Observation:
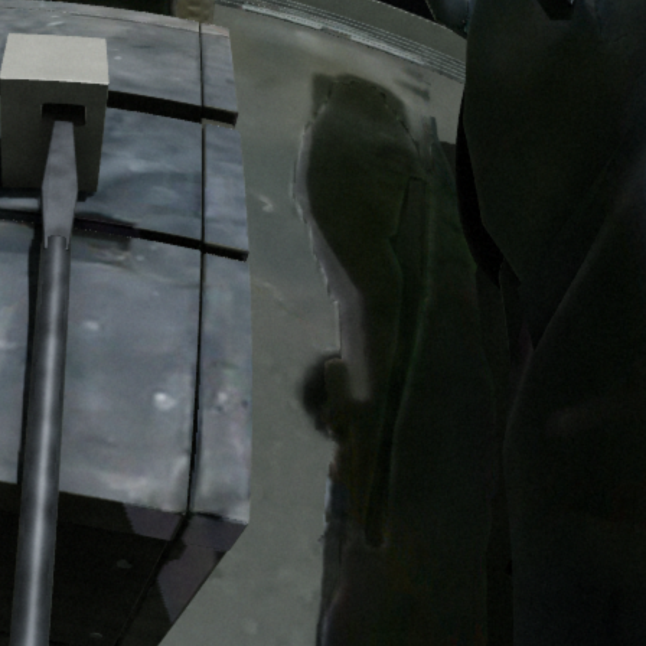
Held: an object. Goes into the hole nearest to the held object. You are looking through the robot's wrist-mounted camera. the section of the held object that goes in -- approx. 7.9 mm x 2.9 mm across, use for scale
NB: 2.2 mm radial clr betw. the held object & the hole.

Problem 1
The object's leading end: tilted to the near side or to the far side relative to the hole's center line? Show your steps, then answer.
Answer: If it were straight, the object would be seen about 30° from end-on
It's seen about 37° from end-on
Its tail end leans 37 - 30 = 7° to the far side, so its leading end points to the near side
So: near side

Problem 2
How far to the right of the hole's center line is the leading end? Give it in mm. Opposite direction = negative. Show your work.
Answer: Leading end at [63, 122], hole at [63, 114]
Gap along the axis ≈ 0.5 mm
Pushed straight in, it lands at [63, 121]
Its miss has a component of 0.4 px right
Scale that way ≈ 3.72 px/mm
Offset = 0.4 / 3.72 = 0.1 mm
So: 0.1
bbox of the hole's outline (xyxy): [40, 102, 86, 126]
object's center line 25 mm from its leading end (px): [60, 179]
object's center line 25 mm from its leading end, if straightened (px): [61, 170]
